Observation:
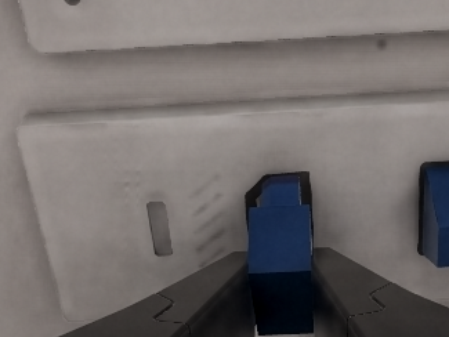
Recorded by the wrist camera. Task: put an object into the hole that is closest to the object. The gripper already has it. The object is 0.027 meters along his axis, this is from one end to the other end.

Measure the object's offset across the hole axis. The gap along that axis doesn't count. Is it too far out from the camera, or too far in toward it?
Too far in toward the camera, 6.7 mm.

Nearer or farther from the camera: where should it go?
farther

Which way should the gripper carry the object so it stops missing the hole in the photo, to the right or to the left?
It should carry it to the left.

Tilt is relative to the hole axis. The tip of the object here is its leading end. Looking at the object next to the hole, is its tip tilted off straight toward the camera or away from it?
Its tip is tilted off toward the camera.
